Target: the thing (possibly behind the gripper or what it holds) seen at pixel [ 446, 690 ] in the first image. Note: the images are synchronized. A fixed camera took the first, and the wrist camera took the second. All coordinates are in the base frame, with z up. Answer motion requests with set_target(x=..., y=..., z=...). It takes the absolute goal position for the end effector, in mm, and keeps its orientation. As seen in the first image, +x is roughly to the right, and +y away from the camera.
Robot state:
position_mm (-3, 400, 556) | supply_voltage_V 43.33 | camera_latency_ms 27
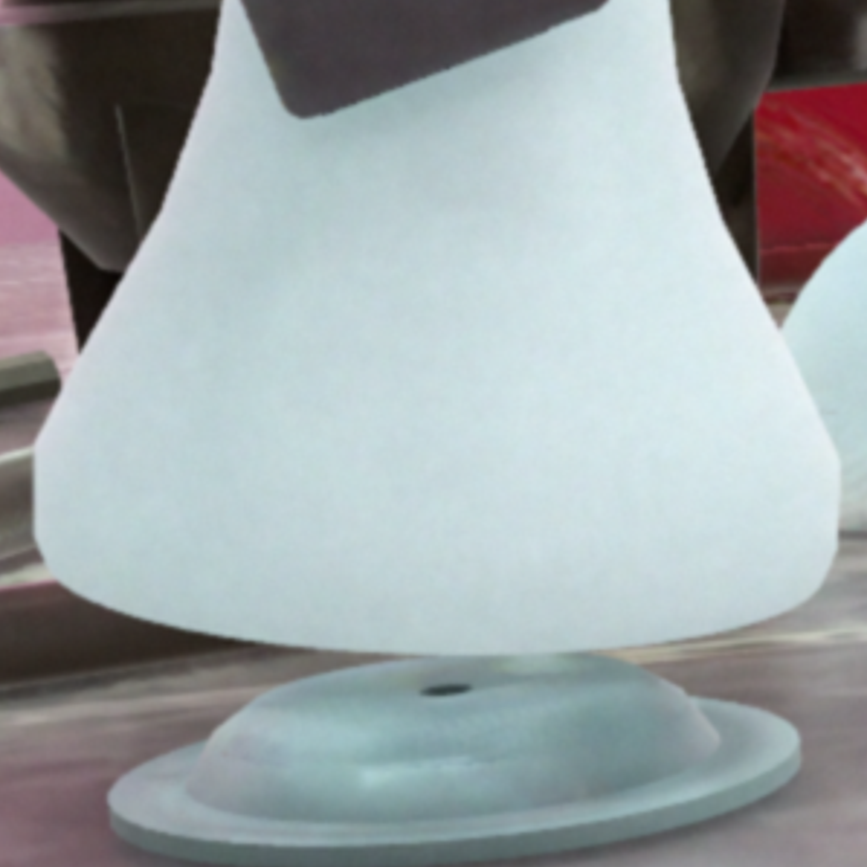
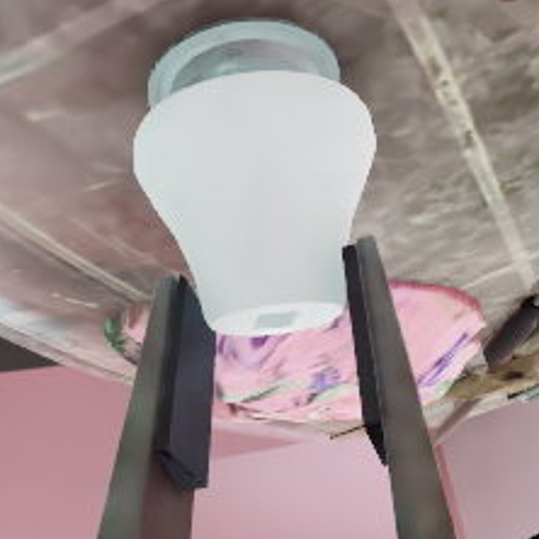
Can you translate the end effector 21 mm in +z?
set_target(x=-3, y=400, z=577)

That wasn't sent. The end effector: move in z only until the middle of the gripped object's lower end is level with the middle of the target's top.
set_target(x=-3, y=400, z=546)
